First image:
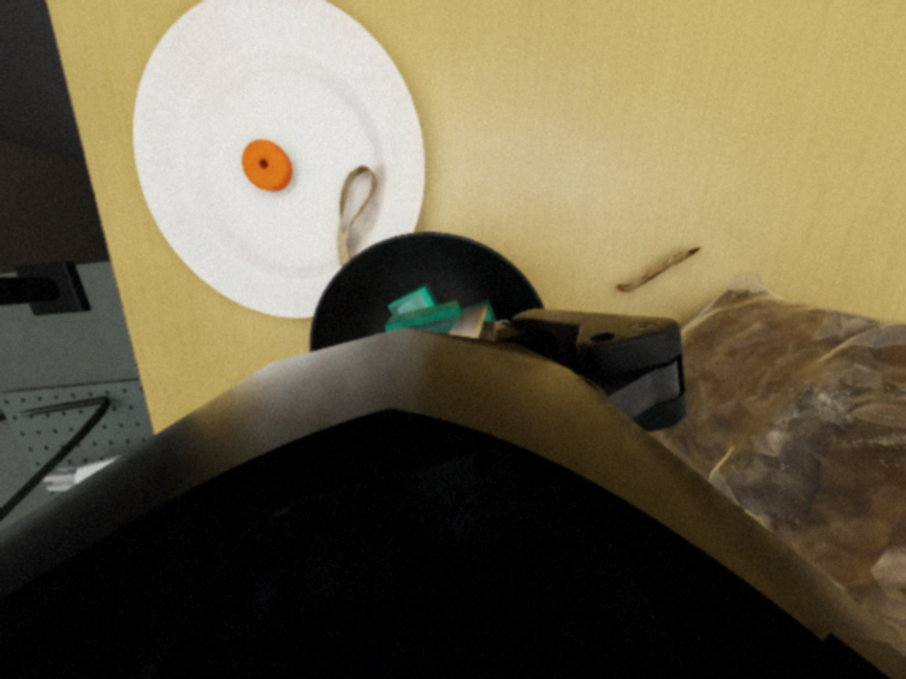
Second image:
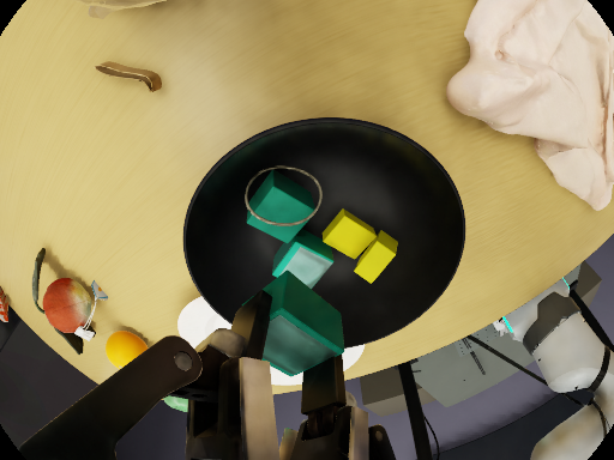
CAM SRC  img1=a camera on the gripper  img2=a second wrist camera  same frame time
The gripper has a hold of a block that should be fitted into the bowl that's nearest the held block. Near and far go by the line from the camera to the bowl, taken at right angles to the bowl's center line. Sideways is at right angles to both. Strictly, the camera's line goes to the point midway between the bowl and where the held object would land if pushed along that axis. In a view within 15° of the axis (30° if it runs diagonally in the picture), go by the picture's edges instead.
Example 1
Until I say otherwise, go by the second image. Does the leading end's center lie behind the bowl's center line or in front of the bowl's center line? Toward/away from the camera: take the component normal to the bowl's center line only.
behind
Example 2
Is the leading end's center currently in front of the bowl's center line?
no
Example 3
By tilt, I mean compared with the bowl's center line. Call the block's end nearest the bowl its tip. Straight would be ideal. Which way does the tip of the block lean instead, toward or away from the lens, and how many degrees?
Away from the lens, 6°
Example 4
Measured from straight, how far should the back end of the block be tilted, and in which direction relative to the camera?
6°, away from the camera
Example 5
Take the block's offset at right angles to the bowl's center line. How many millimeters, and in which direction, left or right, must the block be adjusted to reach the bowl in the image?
21.0 mm, right
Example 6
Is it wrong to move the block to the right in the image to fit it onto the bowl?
No
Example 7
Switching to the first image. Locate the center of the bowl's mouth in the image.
(429, 361)
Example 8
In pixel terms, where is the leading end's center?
(431, 336)
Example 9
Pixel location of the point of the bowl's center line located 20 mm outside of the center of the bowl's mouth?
(425, 370)
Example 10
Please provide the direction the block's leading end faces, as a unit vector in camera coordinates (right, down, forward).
[-0.06, -0.26, 0.96]
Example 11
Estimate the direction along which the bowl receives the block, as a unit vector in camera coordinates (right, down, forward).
[0.04, -0.24, 0.97]
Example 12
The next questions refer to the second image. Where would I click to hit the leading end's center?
(291, 309)
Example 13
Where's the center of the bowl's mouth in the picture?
(328, 275)
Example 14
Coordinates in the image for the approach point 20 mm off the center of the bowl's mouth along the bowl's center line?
(331, 301)
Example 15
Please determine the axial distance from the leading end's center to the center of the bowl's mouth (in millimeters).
18.6 mm
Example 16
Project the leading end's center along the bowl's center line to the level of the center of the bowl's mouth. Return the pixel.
(292, 285)
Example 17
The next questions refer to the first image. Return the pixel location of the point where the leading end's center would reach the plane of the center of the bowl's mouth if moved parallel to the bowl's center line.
(434, 330)
